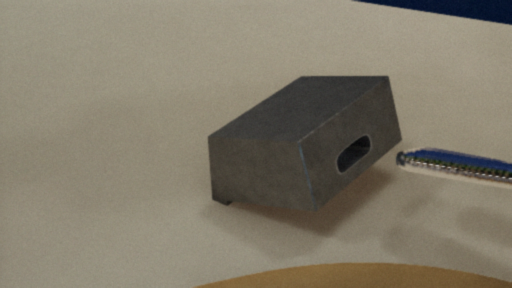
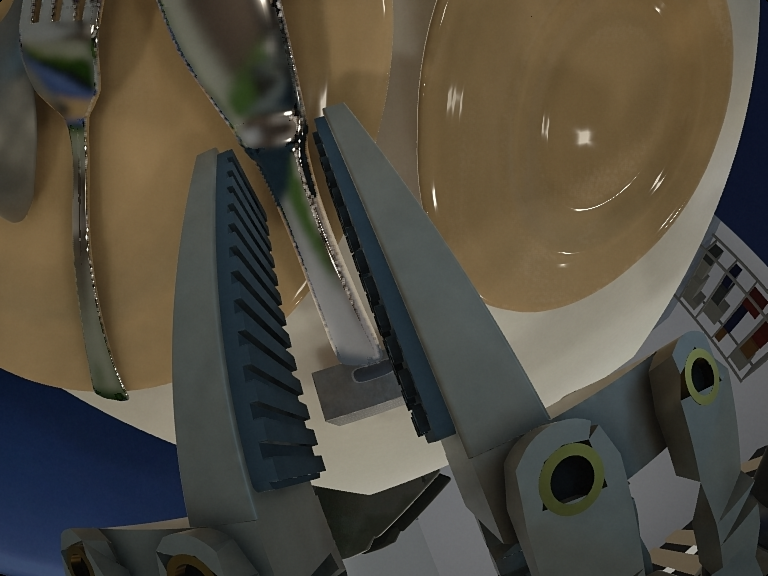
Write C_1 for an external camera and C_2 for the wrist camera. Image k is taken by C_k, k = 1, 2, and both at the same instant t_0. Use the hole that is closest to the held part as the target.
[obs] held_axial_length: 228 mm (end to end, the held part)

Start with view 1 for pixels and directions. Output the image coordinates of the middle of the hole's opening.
[354, 153]

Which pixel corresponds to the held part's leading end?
[401, 155]

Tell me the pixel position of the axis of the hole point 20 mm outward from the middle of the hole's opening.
[402, 156]

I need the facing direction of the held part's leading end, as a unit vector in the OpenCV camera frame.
[-0.78, -0.16, 0.60]

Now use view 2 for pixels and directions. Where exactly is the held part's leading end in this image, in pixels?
[362, 362]

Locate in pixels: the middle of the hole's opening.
[374, 371]

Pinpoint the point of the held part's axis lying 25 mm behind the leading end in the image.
[353, 339]

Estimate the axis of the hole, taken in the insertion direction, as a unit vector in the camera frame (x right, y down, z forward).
[0.04, 0.45, 0.89]

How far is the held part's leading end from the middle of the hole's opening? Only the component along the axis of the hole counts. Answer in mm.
17.1 mm

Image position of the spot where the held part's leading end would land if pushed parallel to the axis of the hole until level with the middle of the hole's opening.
[366, 370]

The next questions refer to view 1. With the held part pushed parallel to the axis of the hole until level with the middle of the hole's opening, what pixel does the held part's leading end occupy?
[360, 152]

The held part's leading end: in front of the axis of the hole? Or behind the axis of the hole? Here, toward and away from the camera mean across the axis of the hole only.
Behind

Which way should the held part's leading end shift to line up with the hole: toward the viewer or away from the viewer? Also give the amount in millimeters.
3.9 mm toward

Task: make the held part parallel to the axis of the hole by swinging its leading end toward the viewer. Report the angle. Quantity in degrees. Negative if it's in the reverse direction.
-4

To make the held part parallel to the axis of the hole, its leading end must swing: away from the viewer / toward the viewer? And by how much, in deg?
4 deg away

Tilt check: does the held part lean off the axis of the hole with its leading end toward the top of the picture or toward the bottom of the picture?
Up

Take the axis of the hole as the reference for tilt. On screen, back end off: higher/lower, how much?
Lower, 6°

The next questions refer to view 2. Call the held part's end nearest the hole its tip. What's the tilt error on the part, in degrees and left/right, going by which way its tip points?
3° right

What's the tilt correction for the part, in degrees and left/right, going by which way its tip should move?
3° left

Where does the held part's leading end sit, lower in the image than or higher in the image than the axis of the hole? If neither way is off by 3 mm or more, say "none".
none
